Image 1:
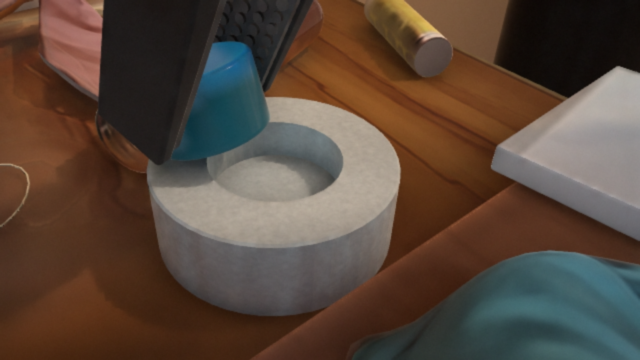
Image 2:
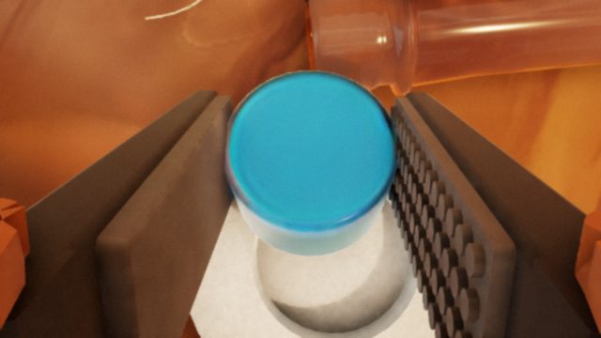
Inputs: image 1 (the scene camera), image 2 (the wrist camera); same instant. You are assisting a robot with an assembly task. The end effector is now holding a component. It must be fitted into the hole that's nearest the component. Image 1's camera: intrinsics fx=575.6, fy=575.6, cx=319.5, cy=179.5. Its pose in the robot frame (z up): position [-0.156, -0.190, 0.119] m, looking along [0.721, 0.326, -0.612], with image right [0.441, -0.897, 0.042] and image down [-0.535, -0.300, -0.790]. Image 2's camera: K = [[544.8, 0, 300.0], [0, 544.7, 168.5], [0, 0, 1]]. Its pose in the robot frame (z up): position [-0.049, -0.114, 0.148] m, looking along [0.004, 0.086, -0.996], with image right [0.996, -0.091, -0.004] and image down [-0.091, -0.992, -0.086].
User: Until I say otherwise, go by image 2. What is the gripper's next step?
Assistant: Swing the component's tail end 17.4° down in the image, pivoting on its leading end. Shift the component 6 mm right and 16 mm down in the image. Then guide it straight in.
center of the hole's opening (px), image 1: (275, 158)
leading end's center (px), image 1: (214, 132)
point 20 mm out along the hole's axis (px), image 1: (275, 95)
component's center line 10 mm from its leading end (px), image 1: (202, 99)
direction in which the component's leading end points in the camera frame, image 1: [0.23, 0.85, 0.48]
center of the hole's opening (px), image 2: (336, 258)
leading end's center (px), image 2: (310, 183)
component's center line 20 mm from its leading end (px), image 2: (310, 144)
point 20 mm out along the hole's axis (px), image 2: (343, 266)
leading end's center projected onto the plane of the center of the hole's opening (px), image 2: (310, 185)
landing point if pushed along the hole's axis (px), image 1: (215, 148)
